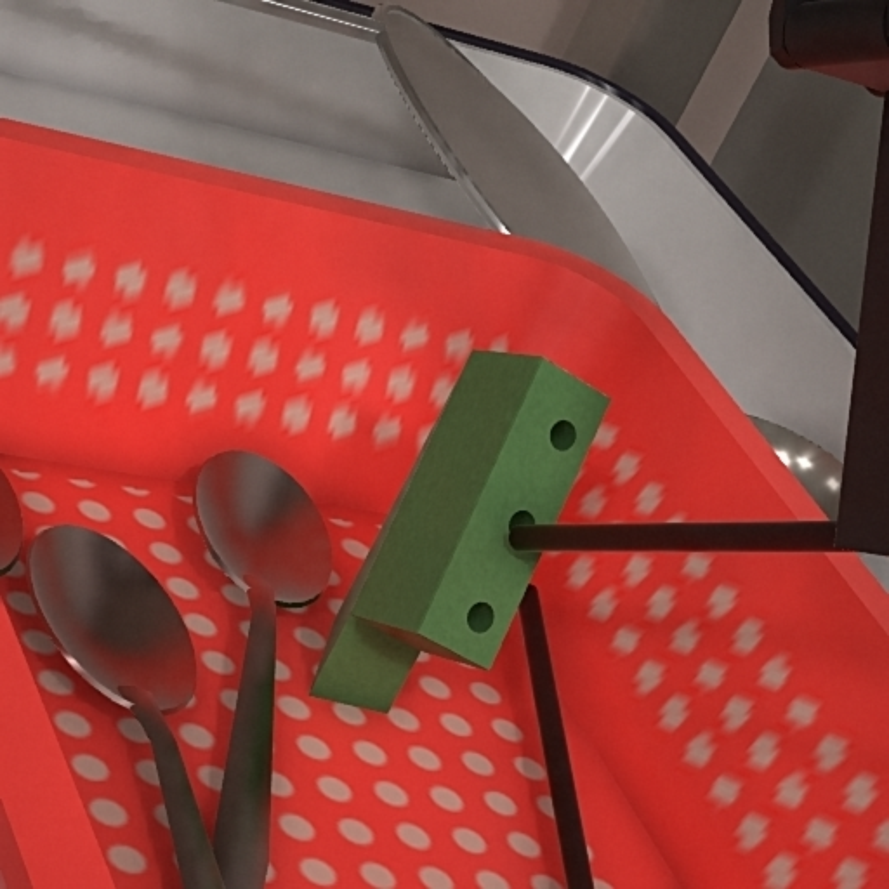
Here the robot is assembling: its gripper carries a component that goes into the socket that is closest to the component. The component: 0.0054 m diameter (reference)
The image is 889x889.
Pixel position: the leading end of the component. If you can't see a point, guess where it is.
(519, 538)
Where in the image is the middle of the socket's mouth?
(522, 525)
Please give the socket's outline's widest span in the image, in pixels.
31 px
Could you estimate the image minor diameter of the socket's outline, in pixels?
26 px
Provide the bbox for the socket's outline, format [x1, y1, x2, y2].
[508, 510, 535, 541]
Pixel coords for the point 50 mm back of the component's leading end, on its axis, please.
(671, 537)
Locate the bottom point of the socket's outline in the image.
(518, 541)
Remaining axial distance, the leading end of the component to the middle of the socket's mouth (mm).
2.8 mm
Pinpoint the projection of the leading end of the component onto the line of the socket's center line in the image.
(529, 527)
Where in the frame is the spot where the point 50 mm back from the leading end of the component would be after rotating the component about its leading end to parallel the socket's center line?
(664, 568)
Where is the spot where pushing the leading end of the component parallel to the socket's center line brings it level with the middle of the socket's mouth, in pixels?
(511, 536)
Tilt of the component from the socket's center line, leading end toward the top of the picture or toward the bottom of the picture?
Down
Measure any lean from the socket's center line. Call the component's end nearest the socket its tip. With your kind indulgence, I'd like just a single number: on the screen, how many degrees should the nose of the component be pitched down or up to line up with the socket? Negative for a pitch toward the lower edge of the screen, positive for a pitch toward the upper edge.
+7°
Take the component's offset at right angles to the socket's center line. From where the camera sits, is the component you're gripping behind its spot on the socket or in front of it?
In front
